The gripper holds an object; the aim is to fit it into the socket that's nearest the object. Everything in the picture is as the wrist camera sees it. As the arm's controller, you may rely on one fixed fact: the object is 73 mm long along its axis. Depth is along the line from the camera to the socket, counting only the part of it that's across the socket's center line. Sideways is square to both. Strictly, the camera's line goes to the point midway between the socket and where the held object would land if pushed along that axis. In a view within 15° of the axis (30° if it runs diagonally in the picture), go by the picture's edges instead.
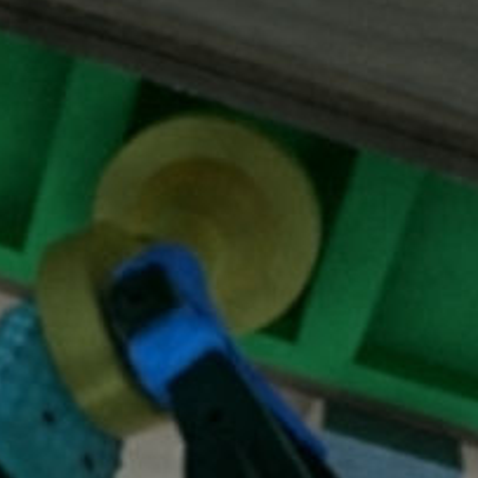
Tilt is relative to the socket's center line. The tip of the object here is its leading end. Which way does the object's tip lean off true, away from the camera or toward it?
Away
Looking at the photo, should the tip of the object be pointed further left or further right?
It should be pointed further left.
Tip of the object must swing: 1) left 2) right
1
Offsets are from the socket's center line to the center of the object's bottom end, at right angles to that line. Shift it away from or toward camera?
Toward
